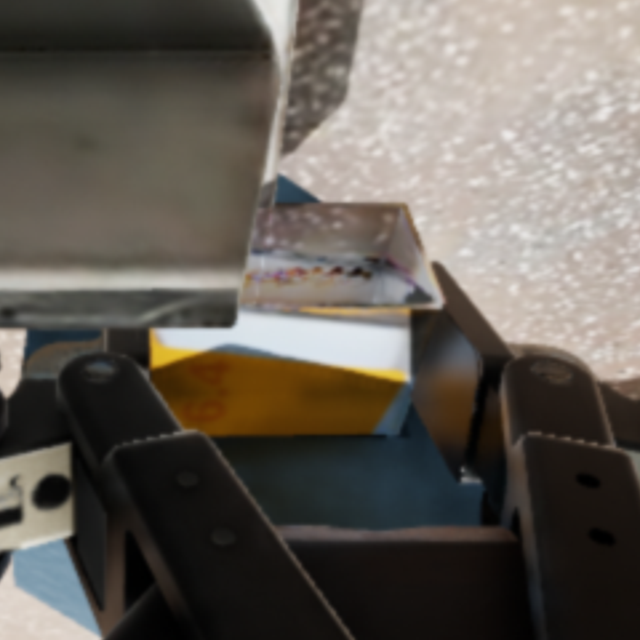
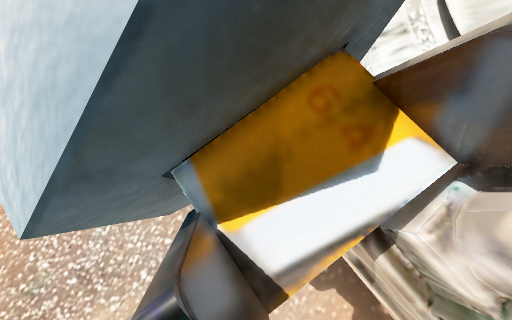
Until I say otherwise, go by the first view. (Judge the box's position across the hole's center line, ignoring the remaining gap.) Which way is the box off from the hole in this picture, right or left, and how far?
Right, 0.6 mm
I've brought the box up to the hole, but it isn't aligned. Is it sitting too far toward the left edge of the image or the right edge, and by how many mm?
The right edge, 0.6 mm
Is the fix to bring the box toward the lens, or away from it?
Away from the lens, 2.6 mm.
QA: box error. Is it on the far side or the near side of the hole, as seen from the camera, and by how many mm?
Near side, 2.6 mm
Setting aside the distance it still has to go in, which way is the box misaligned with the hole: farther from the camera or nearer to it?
Nearer
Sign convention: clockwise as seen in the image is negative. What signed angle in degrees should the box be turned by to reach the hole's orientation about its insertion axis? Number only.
-2
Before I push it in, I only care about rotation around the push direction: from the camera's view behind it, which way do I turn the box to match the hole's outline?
Clockwise
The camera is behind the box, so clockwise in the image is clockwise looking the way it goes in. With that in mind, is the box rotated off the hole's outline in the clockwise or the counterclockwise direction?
It's rotated off in the counterclockwise direction.
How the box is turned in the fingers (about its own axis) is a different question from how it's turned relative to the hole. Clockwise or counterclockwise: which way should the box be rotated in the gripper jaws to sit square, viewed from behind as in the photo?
Clockwise
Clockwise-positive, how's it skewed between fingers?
-2°
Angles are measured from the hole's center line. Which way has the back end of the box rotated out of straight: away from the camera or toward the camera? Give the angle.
Toward the camera, 3°
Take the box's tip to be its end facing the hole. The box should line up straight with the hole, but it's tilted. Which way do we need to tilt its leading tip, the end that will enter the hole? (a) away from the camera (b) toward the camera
b
